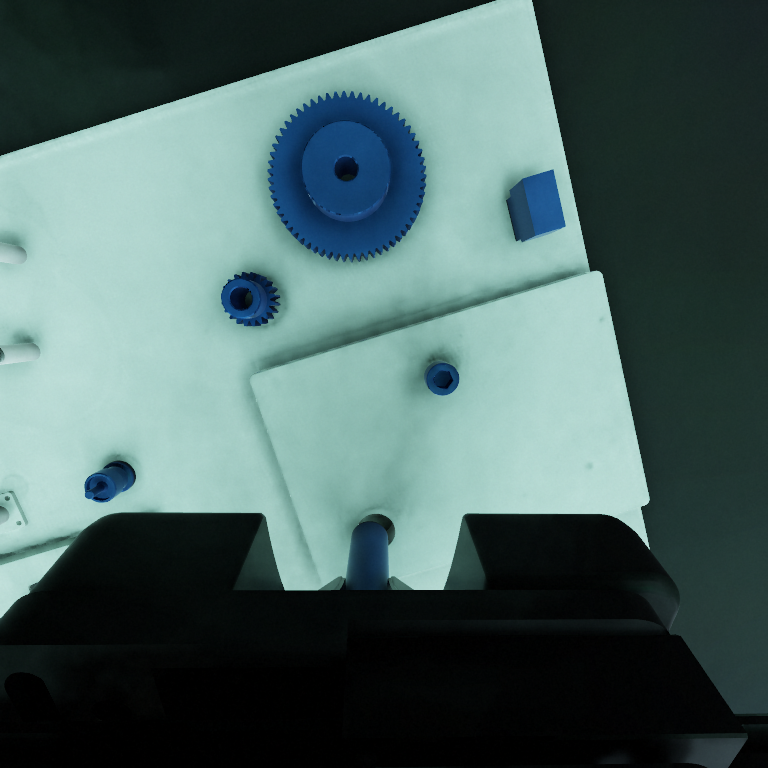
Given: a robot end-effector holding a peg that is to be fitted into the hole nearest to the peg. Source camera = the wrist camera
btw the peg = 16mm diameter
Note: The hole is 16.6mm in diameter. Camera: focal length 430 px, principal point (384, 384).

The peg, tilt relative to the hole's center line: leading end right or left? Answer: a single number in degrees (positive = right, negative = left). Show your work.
Leading end at (369, 537)
30 mm back along its center line: (367, 579)
If it were straight, that would be at (369, 579)
The difference has a component of 2.1 px left
At about 2.74 px/mm, that's 2.1 / 2.74 = 0.8 mm
Its back end leans asin(0.8 / 30) = 2° that way, so its leading end points right
So: 2

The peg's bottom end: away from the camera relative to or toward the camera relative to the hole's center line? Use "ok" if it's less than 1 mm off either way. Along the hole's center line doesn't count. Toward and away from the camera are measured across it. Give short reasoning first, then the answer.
Leading end at (369, 537), hole at (375, 532)
Gap along the axis ≈ 1.5 mm
Pushed straight in, it lands at (369, 536)
Its miss has a component of 3.8 px away from the camera
Scale that way ≈ 2.13 px/mm
Offset = 3.8 / 2.13 = 1.8 mm
So: Away

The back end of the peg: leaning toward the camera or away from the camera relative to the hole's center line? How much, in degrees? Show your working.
If it were straight, the peg would be seen about 29° from end-on
It's seen about 28° from end-on
Its back end leans 29 - 28 = 1° toward the camera, so its leading end points away from the camera
So: Toward, 1°

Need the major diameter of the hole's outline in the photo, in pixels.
38 px

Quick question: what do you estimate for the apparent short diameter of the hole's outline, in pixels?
36 px

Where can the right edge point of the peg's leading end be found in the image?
(388, 537)

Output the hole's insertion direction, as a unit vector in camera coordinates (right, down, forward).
[-0.03, -0.15, 0.99]

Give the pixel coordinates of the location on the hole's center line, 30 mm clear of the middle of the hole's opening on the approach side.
(376, 572)

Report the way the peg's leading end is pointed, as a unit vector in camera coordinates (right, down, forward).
[-0.01, -0.15, 0.99]

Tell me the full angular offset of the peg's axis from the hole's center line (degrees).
1°

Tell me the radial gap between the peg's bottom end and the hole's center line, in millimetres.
3.3 mm
